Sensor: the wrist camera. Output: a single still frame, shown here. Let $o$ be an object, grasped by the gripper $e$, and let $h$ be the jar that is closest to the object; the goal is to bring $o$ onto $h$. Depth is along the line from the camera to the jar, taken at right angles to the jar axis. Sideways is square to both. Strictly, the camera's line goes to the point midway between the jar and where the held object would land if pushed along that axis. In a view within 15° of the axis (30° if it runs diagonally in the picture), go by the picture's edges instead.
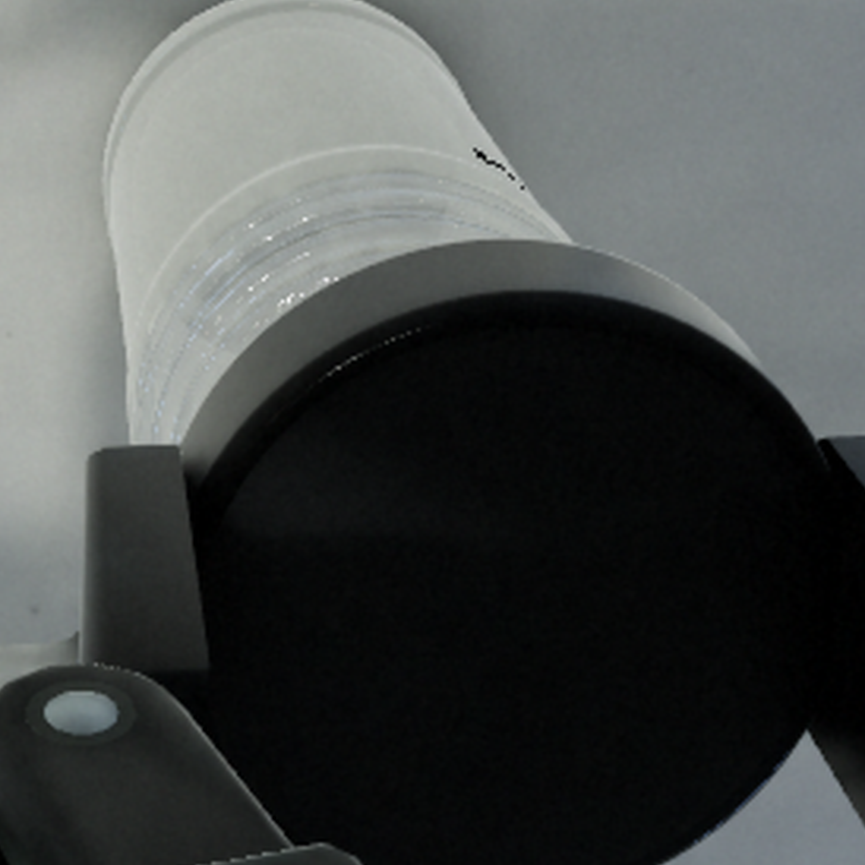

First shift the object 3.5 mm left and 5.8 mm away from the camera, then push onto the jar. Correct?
Yes. It's already straight, so go ahead.
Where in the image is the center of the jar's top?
[406, 481]
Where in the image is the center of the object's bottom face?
[479, 549]
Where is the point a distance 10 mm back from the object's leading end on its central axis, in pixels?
[503, 607]
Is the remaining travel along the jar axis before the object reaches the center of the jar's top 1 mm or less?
no
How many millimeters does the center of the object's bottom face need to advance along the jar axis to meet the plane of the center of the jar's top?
28.5 mm
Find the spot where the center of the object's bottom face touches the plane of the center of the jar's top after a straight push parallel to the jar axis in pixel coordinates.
[420, 411]
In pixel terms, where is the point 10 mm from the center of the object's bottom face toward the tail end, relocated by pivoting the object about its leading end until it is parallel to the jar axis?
[505, 608]
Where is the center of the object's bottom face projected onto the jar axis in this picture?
[462, 627]
